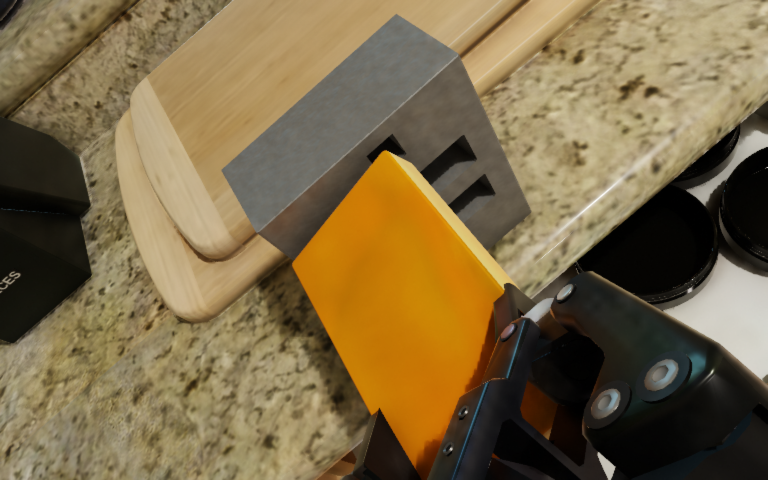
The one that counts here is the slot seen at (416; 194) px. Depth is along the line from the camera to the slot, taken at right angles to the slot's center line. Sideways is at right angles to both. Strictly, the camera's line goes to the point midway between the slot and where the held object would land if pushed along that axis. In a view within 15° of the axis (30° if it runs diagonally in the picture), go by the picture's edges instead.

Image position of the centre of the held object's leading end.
[349, 213]
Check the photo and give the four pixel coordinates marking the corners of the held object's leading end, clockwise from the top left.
[383, 147], [411, 162], [320, 268], [289, 262]
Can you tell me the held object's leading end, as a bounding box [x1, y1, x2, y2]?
[289, 147, 411, 268]
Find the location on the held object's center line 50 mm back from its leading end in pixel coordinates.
[409, 300]
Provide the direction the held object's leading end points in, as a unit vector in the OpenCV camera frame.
[-0.49, -0.68, 0.55]
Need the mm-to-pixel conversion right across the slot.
2.1
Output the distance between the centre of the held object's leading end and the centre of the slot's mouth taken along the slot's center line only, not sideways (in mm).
8 mm
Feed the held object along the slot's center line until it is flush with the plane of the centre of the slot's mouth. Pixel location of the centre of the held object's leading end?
[342, 203]
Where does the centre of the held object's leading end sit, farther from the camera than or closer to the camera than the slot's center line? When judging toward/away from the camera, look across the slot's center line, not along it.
closer
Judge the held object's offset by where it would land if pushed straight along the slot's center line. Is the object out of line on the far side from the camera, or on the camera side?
On the camera side, 28 mm.
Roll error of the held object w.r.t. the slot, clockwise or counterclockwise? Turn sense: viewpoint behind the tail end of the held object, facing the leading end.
counterclockwise
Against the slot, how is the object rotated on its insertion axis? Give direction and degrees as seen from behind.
Anticlockwise 17.9°
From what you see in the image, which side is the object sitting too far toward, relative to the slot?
The left
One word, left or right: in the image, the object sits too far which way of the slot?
left
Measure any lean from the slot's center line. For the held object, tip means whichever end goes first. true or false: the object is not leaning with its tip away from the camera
true
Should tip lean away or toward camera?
away
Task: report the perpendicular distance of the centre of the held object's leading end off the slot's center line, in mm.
40 mm
